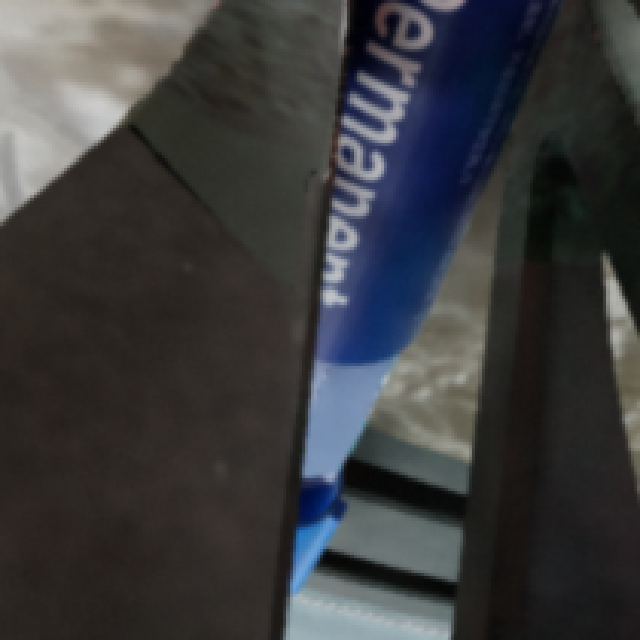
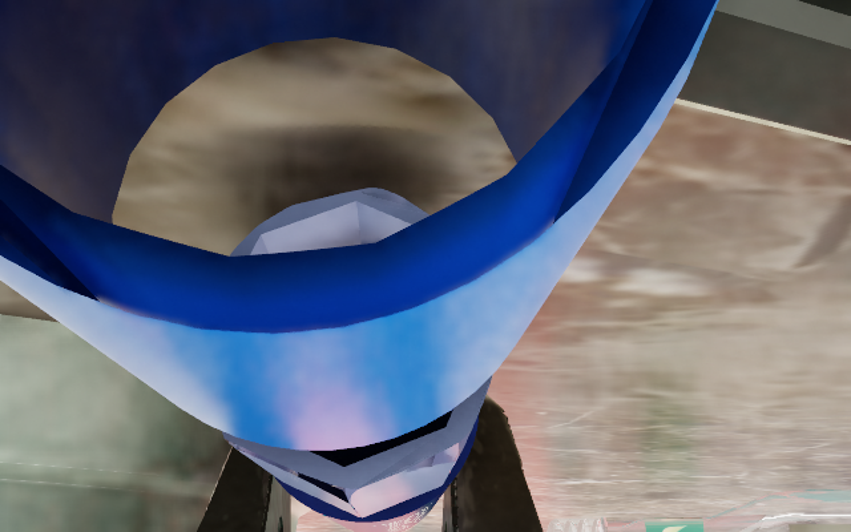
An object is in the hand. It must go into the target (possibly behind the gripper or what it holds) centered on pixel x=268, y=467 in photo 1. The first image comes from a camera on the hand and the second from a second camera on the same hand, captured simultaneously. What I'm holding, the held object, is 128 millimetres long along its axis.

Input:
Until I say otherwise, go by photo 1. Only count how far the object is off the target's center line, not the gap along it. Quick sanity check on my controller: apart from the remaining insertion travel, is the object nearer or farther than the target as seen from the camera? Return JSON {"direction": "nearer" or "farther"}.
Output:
{"direction": "nearer"}
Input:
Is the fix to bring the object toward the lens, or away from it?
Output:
Away from the lens, 2 mm.
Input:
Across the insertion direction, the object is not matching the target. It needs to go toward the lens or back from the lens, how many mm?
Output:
Back from the lens, 2 mm.
